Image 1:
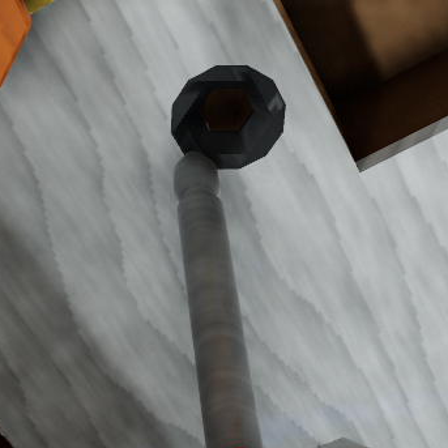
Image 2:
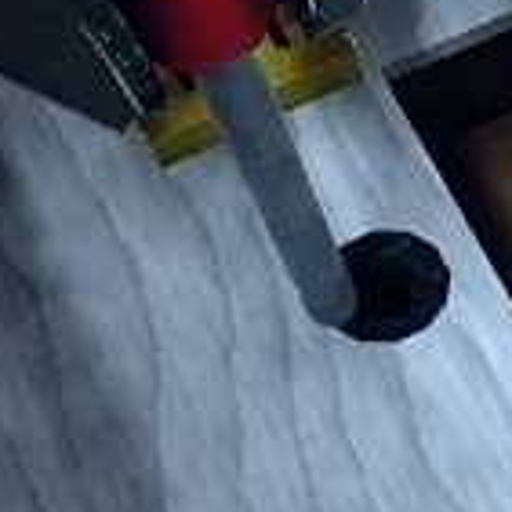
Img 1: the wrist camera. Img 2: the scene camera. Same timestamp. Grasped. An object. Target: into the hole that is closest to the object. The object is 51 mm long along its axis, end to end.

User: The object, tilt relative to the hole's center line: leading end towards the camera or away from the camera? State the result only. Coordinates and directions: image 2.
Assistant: away

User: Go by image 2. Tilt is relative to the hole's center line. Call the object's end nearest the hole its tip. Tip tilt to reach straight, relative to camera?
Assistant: 4° toward the camera.

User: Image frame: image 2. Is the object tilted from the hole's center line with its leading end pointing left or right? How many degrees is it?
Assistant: 3 deg right
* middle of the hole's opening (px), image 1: [228, 118]
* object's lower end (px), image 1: [192, 157]
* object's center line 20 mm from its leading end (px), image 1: [213, 302]
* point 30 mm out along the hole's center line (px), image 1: [282, 318]
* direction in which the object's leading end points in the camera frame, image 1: [-0.10, -0.70, 0.71]
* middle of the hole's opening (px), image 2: [384, 285]
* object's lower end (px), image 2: [338, 317]
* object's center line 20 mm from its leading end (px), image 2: [279, 185]
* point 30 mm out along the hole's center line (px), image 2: [316, 35]
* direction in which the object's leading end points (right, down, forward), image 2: [0.06, 0.36, 0.93]
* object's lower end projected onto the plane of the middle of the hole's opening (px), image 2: [339, 322]
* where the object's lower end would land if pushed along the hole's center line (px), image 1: [191, 153]

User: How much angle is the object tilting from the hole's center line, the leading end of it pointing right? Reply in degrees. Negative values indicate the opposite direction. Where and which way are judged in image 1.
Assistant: 2

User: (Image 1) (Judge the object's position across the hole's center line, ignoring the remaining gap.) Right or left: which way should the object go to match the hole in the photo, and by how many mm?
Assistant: Right, 4 mm

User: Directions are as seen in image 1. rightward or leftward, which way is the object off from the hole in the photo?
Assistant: leftward

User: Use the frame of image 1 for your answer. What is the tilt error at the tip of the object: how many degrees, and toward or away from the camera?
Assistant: 4° toward the camera

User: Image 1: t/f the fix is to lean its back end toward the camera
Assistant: true

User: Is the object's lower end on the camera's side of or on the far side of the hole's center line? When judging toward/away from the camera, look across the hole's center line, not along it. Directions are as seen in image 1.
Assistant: far side
